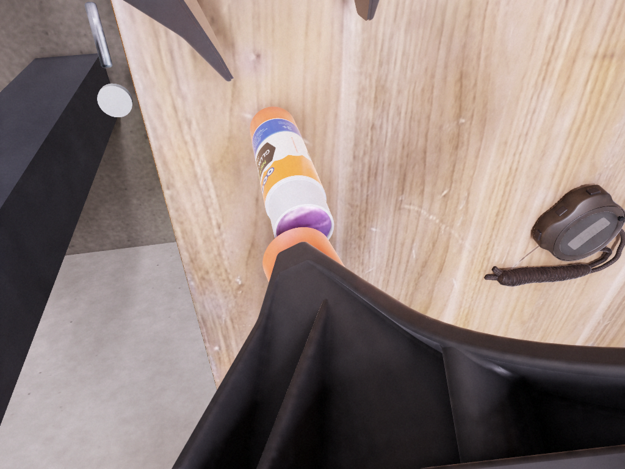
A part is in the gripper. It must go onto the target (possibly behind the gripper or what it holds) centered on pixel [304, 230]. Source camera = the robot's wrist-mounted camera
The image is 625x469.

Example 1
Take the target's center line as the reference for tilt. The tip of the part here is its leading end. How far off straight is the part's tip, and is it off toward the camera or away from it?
4.3°, away from the camera
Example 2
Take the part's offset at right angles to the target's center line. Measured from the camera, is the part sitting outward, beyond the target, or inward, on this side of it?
Outward
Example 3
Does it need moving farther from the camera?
No.
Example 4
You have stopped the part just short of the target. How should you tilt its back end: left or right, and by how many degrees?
Left, 7.6°
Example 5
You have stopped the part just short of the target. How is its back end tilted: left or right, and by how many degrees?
Right, 7.6°
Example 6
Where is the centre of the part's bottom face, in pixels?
(297, 257)
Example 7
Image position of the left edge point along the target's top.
(274, 238)
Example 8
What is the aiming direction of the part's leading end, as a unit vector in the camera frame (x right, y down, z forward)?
[-0.31, -0.51, 0.80]
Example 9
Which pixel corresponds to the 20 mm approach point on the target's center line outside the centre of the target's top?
(314, 263)
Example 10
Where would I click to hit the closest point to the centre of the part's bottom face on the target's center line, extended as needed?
(310, 249)
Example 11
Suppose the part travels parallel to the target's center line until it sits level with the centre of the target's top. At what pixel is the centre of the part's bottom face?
(292, 238)
